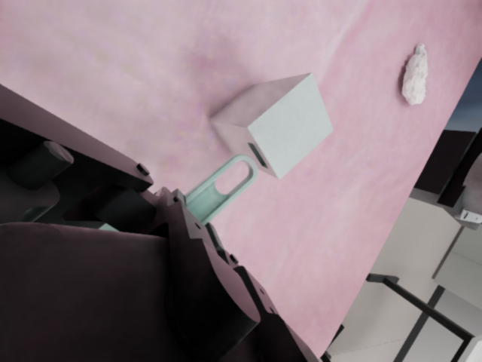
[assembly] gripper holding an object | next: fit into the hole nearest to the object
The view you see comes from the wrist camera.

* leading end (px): (252, 160)
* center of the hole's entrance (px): (257, 155)
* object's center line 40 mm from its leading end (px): (204, 202)
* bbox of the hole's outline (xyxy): [246, 141, 269, 169]
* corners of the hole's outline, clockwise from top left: (246, 141), (253, 143), (269, 169), (262, 165)
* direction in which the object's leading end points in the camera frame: [0.75, -0.65, 0.12]
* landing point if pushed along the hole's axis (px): (260, 153)
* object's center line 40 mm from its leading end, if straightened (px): (204, 202)
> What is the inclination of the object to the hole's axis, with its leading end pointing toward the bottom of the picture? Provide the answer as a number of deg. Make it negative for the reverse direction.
0
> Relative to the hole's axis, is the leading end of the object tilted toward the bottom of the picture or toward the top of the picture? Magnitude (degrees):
0 degrees
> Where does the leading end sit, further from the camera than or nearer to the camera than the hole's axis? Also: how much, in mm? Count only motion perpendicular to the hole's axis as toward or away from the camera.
Can't tell exactly from this view: somewhere between 15.0 mm nearer and 5.0 mm nearer. A closer look or another angle would help.
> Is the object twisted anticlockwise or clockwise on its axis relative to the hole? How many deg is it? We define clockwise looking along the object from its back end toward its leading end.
anticlockwise, 12 degrees
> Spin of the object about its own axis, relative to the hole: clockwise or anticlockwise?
anticlockwise
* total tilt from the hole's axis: 1 degree
